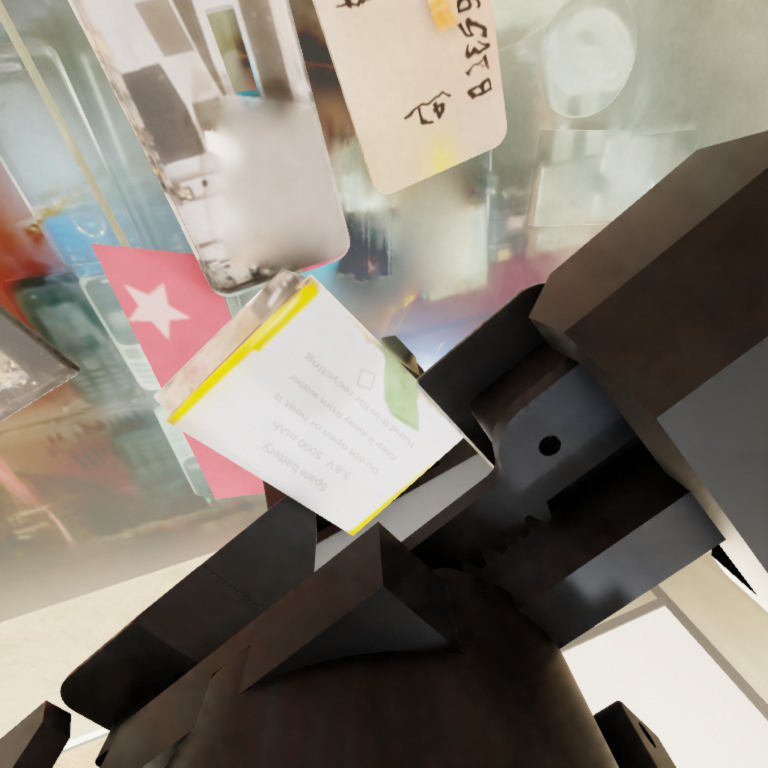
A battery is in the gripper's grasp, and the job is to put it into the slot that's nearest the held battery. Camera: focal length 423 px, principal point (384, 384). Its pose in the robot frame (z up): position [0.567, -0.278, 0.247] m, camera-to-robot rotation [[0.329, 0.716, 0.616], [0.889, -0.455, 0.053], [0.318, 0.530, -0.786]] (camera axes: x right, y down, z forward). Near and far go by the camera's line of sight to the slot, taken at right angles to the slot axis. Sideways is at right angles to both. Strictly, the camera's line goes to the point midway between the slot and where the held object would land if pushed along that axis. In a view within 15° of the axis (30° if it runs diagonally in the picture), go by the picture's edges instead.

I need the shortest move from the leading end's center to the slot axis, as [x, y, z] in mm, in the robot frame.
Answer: [0.0, -15.7, -13.5]
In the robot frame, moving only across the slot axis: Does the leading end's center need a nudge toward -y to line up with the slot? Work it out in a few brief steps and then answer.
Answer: Move to the right ≈ -14.7 mm, along [0.00, 1.00, -0.07]
Move further from the camera ≈ 14.6 mm, along [0.00, -0.07, -1.00]
y: -14.7 × 1.0 + 14.6 × -0.07 = -15.7 mm
=> yes
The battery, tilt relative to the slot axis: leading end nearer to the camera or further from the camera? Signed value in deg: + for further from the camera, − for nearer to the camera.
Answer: -8
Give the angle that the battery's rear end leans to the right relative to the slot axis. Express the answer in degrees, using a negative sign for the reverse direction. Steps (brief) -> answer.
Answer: Leading end at (408, 483)
50 mm back along its center line: (316, 411)
If it were straight, that would be at (361, 392)
The difference has a component of 48.7 px to the left
At about 3.16 px/mm, that's 48.7 / 3.16 = 15.4 mm
Its rear end leans asin(15.4 / 50) = 18° that way, so its leading end points to the right
=> -18
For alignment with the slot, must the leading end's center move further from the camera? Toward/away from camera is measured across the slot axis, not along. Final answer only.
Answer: yes
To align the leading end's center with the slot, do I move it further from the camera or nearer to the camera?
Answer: further
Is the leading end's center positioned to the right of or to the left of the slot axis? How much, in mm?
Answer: 14.7 mm right
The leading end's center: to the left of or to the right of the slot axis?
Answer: right
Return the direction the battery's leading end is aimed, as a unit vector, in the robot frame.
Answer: [0.94, 0.32, 0.12]
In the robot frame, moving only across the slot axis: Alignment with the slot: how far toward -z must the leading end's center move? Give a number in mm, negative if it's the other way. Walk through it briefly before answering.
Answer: Move to the right ≈ -14.7 mm, along [0.00, 1.00, -0.07]
Move further from the camera ≈ 14.6 mm, along [0.00, -0.07, -1.00]
z: -14.7 × -0.07 + 14.6 × -1.0 = -13.6 mm
=> 13.6
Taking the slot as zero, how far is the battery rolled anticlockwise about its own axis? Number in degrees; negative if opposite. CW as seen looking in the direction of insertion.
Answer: -1
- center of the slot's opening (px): (371, 493)
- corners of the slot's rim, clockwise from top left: (301, 523), (433, 449), (442, 462), (305, 539)
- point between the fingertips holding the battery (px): (366, 441)
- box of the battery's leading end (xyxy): [352, 430, 468, 535]
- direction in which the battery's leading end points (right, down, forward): [0.63, 0.59, 0.50]
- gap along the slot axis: 10.9 mm
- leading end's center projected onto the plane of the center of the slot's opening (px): (416, 499)
